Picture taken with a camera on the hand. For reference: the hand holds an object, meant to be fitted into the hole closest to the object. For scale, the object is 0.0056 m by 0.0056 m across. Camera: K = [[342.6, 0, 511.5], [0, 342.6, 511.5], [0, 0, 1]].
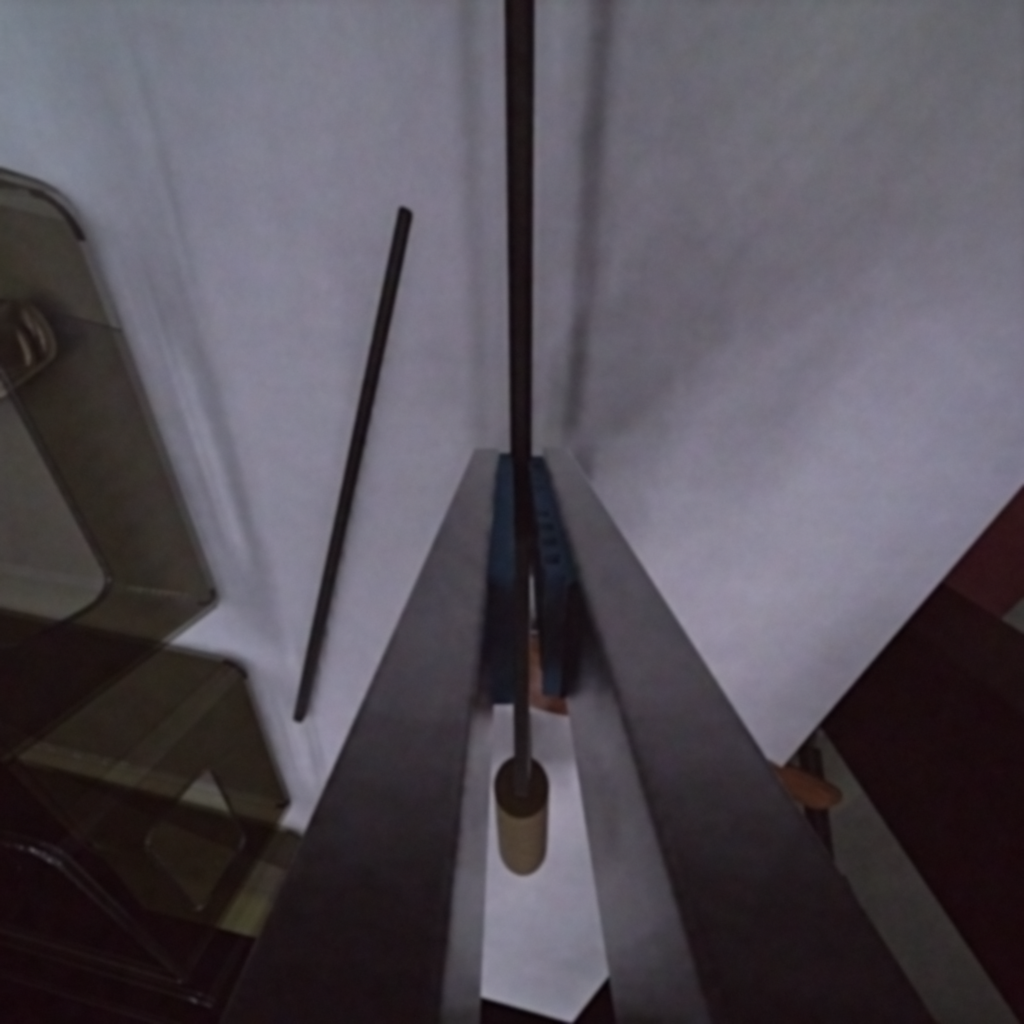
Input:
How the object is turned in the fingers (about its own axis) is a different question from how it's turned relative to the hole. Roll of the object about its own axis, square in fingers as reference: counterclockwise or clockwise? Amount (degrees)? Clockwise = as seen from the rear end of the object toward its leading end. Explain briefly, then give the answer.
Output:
Across its leading end, its midline runs from (515, 786) to (529, 789)
Square in the fingers, that would run from (515, 788) to (529, 787)
So it's rolled about 9° clockwise
=> Clockwise, 9°

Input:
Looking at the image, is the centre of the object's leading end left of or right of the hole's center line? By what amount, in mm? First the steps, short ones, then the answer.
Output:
Leading end at (522, 787), hole at (521, 784)
Gap along the axis ≈ 1.7 mm
Pushed straight in, it lands at (522, 790)
Its miss has a component of 0.6 px right
Scale that way ≈ 2.5 px/mm
Offset = 0.6 / 2.5 = 0.2 mm
=> Right, 0.2 mm

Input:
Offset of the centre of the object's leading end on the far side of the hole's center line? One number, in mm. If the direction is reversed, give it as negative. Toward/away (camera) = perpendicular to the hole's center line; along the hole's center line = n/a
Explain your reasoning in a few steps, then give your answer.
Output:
Leading end at (522, 787), hole at (521, 784)
Gap along the axis ≈ 1.7 mm
Pushed straight in, it lands at (522, 790)
Its miss has a component of 6.0 px toward the camera
Scale that way ≈ 2.88 px/mm
Offset = 6.0 / 2.88 = 2.1 mm
=> -2.1

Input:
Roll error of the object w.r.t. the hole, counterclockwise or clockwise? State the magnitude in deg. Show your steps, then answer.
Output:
Across its leading end, its midline runs from (515, 786) to (529, 789)
Matched to the hole, that would run from (515, 787) to (529, 788)
So it's rolled about 2° clockwise
=> Clockwise, 2°

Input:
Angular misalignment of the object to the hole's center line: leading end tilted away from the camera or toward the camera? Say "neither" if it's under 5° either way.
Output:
neither

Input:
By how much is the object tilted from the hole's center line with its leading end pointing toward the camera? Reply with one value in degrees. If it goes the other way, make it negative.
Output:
-1

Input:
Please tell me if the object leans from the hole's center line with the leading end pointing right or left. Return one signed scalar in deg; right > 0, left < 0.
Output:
-1

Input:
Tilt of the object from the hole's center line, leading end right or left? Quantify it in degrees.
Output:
Left, 1°
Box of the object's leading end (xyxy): [514, 778, 529, 797]
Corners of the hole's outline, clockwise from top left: (514, 774), (530, 776), (529, 794), (512, 793)
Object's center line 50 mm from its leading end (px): (521, 706)
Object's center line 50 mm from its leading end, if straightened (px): (520, 704)
